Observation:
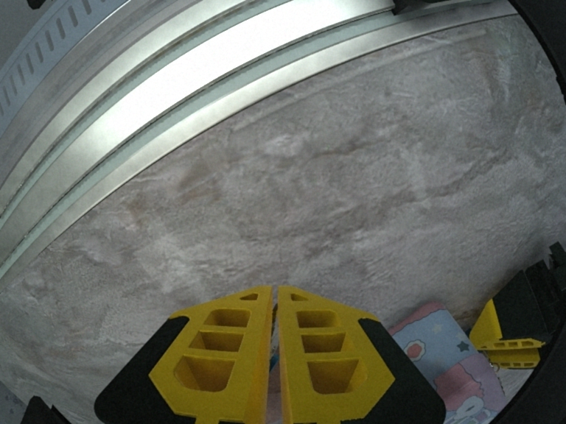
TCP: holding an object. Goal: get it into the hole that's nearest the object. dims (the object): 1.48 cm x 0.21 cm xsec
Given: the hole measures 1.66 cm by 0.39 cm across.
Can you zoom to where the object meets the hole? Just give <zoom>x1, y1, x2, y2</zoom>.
<zoom>210, 270, 350, 410</zoom>
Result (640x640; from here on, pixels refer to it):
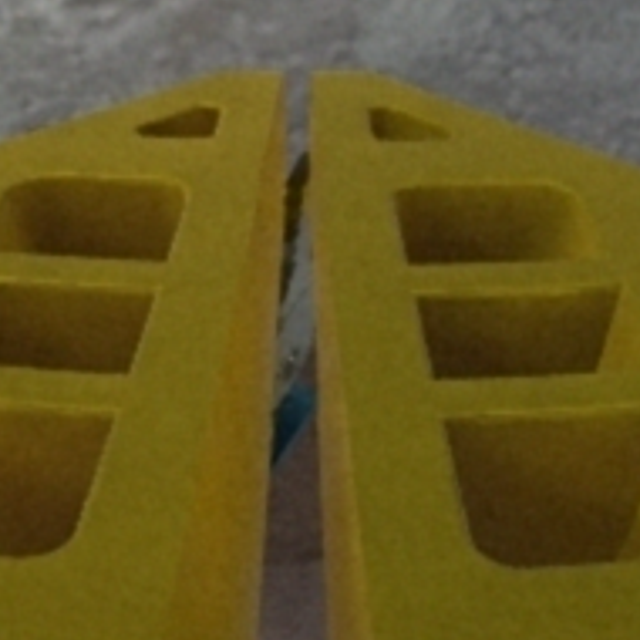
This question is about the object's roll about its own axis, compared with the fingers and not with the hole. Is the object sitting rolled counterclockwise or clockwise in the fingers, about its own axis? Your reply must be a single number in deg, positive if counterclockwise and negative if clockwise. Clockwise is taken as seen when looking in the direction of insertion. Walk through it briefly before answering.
Across its leading end, its midline runs from x=266, y=387 to x=285, y=395
Square in the fingers, that would run from x=265, y=390 to x=286, y=392
So it's rolled about 25° clockwise
=> -25
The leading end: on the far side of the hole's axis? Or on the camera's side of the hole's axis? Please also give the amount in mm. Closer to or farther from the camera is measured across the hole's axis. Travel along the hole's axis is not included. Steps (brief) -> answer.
Leading end at x=275, y=391, hole at x=264, y=448
Gap along the axis ≈ 13.9 mm
Pushed straight in, it lands at x=262, y=470
Its miss has a component of 21.8 px towards the camera
Scale that way ≈ 7.3 px/mm
Offset = 21.8 / 7.3 = 3.0 mm
=> 3.0 mm to the camera's side
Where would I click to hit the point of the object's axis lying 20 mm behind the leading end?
x=295, y=254
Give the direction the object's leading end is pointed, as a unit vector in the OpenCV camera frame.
[-0.11, 0.92, 0.37]
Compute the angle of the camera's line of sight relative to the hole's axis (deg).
36
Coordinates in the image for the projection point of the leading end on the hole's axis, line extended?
x=277, y=368
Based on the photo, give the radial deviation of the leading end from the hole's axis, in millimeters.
3.0
